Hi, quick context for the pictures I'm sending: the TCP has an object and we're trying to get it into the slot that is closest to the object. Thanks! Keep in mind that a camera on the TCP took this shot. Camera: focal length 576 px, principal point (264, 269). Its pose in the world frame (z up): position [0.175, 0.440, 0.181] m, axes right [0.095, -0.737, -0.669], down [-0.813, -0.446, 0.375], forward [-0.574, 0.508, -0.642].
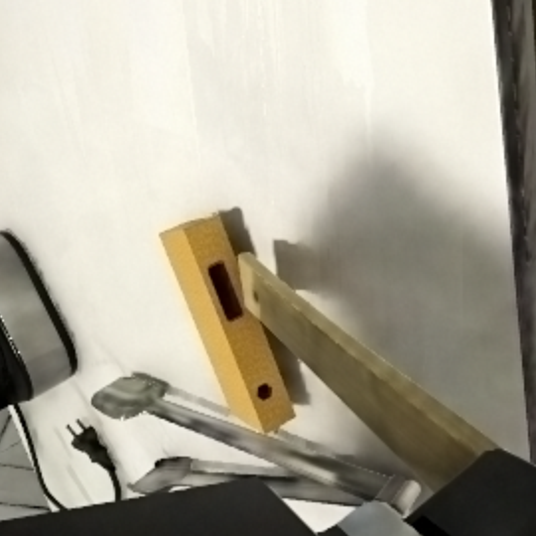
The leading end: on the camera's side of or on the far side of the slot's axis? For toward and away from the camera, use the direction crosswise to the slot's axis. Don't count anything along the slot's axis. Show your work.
Leading end at (247, 279), slot at (225, 291)
Gap along the axis ≈ 12.5 mm
Pushed straight in, it lands at (236, 278)
Its miss has a component of 9.9 px away from the camera
Scale that way ≈ 1.98 px/mm
Offset = 9.9 / 1.98 = 5.0 mm
=> Far side

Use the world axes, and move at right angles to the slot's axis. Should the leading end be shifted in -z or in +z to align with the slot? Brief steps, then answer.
Move down in the image ≈ 6.8 mm, along [-0.80, -0.38, 0.46]
Move away from the camera ≈ -5.0 mm, along [-0.24, -0.50, -0.83]
z: 6.8 × 0.46 + -5.0 × -0.83 = 7.3 mm
=> +z

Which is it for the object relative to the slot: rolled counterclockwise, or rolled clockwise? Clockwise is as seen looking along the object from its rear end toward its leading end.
Clockwise

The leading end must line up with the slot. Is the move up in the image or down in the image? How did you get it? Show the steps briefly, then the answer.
Leading end at (247, 279), slot at (225, 291)
Gap along the axis ≈ 12.5 mm
Pushed straight in, it lands at (236, 278)
Its miss has a component of 14.5 px up in the image
Scale that way ≈ 2.13 px/mm
Offset = 14.5 / 2.13 = 6.8 mm
=> Down

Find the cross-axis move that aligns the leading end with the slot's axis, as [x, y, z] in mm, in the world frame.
[-4.2, -0.1, 7.3]

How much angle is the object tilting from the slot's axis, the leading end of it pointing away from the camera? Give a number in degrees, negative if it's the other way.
3

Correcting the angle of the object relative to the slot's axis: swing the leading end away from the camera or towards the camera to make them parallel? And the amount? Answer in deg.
Towards, 3°

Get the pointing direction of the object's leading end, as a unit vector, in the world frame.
[-0.35, 0.82, -0.45]

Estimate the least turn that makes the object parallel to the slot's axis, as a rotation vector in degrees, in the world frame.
[6, 8, 10]

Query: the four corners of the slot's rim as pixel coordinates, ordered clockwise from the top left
(207, 268), (222, 261), (243, 313), (227, 321)

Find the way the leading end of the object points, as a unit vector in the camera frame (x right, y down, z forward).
[-0.33, -0.25, 0.91]

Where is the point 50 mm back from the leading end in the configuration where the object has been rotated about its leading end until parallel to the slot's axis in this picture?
(299, 282)
